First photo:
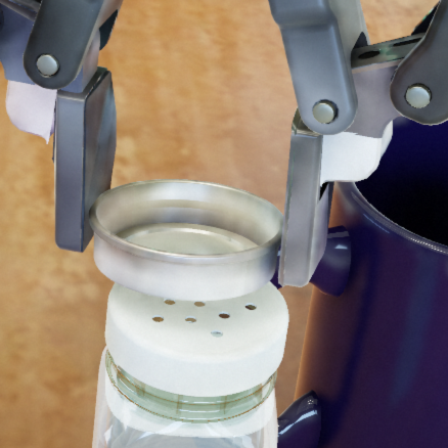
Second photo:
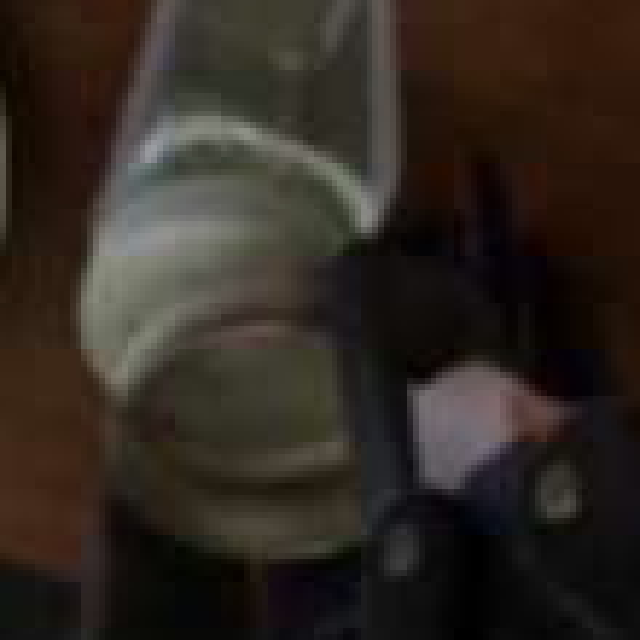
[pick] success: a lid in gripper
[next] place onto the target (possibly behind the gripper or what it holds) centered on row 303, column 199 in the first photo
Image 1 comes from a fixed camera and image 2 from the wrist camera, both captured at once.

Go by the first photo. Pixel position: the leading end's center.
(184, 262)
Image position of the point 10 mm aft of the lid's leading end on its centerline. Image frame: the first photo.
(188, 221)
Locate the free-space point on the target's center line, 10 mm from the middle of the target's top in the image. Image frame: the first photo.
(204, 266)
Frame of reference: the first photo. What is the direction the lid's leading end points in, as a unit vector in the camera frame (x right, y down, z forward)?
[-0.11, 0.91, 0.39]
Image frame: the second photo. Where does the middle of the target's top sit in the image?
(220, 341)
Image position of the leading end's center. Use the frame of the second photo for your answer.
(271, 375)
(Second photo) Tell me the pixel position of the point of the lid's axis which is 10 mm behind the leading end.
(280, 441)
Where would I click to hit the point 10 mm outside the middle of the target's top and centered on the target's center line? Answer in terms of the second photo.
(213, 398)
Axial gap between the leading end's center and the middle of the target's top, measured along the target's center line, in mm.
6.3 mm
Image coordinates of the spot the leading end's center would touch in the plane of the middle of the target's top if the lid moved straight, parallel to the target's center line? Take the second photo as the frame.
(274, 339)
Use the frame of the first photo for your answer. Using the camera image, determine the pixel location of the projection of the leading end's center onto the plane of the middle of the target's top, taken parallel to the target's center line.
(182, 285)
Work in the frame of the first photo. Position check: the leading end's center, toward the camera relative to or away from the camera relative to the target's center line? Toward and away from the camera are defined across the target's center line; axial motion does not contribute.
Away
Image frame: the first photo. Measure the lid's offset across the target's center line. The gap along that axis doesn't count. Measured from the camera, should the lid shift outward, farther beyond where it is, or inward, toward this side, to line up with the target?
Inward
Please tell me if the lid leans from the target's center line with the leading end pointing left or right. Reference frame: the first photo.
Right
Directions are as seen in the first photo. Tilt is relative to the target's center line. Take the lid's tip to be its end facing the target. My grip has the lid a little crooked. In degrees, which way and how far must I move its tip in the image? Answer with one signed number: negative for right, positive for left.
2°
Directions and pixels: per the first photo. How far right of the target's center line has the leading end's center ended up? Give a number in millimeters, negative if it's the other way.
-4.3
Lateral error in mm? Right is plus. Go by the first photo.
-4.3 mm
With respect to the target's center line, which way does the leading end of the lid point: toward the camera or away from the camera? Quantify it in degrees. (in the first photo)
Toward, 10 degrees
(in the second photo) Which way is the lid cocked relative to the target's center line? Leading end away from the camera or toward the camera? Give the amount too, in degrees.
Toward, 2 degrees
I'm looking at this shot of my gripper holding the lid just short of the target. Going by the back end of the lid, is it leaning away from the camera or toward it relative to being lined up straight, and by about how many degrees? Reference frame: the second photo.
Away from the camera, 2°
